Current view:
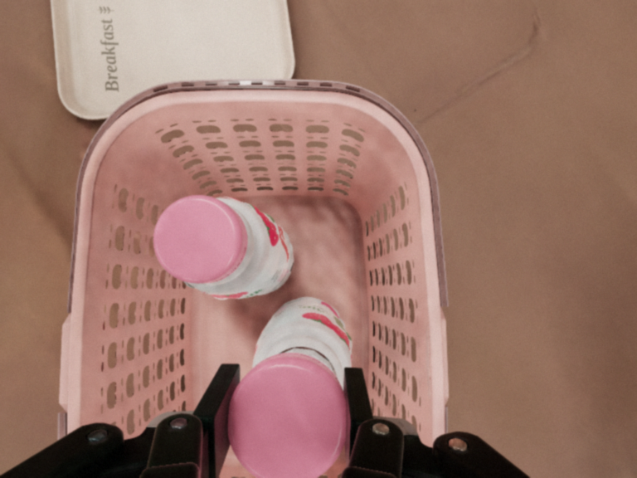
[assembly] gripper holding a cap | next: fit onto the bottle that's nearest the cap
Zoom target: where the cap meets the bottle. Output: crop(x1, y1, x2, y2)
crop(190, 248, 420, 478)
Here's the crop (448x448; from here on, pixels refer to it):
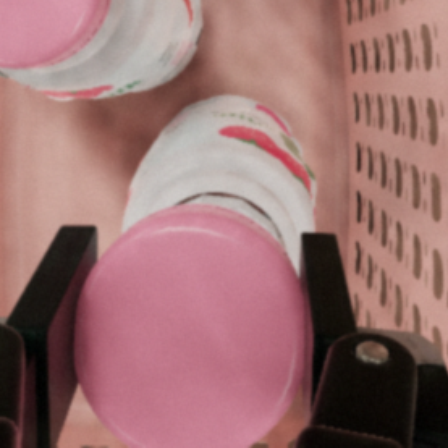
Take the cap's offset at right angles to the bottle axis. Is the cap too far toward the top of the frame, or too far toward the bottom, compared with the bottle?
Too far toward the top
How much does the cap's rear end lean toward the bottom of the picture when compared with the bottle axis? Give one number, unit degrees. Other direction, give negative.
-4
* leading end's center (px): (195, 316)
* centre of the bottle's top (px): (213, 283)
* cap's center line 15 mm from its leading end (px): (190, 336)
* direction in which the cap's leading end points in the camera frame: [-0.01, 0.17, 0.99]
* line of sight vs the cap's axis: 12 degrees
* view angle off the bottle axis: 15 degrees
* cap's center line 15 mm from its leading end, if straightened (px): (190, 343)
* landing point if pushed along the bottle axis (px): (204, 271)
